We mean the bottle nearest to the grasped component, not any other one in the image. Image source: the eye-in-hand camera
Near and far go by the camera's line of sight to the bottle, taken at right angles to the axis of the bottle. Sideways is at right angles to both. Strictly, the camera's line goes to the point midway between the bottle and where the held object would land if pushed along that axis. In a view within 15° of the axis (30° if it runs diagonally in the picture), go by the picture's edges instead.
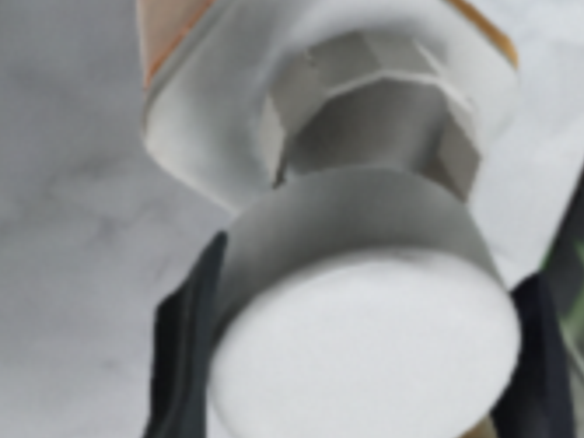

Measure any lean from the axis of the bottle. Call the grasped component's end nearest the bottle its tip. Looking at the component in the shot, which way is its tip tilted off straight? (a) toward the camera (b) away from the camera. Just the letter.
a

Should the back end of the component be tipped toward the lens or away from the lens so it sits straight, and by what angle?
Toward the lens, 2°

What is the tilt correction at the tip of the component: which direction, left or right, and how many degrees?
Left, 4°

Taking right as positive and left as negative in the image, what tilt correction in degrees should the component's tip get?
-4°

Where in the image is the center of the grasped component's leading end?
[342, 282]

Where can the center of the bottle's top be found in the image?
[384, 172]

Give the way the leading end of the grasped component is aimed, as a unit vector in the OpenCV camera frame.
[-0.19, -0.61, 0.77]

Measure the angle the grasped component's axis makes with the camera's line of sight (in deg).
42

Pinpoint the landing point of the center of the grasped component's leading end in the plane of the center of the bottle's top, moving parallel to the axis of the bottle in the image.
[310, 200]

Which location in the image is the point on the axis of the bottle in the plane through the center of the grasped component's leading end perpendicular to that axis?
[425, 251]

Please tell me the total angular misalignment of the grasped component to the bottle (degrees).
5
